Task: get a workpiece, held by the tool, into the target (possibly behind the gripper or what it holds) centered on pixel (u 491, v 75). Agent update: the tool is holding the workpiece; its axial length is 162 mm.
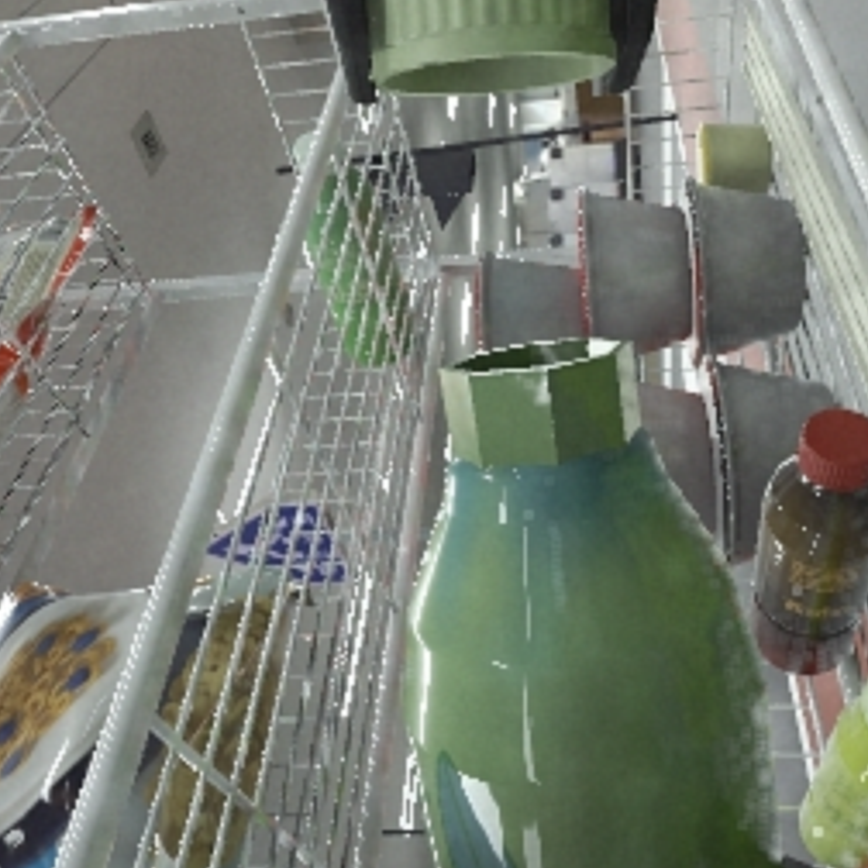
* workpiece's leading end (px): (535, 354)
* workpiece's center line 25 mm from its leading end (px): (559, 524)
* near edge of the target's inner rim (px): (488, 55)
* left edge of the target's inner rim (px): (382, 86)
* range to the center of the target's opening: 11.9 cm
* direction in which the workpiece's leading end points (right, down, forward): [-0.14, -0.97, -0.18]
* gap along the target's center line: 37 mm
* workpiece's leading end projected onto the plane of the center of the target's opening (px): (510, 74)
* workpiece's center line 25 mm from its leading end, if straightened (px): (551, 524)

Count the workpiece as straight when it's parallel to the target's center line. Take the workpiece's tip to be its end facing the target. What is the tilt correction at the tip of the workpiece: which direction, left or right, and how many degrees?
Right, 3°

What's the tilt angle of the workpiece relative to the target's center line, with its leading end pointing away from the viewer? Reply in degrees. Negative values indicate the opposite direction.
1

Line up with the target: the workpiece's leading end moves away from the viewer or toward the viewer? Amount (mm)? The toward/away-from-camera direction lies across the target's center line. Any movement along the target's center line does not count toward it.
Unclear from this view: somewhere between 3 mm toward and 9 mm away. A closer look or another angle would help.
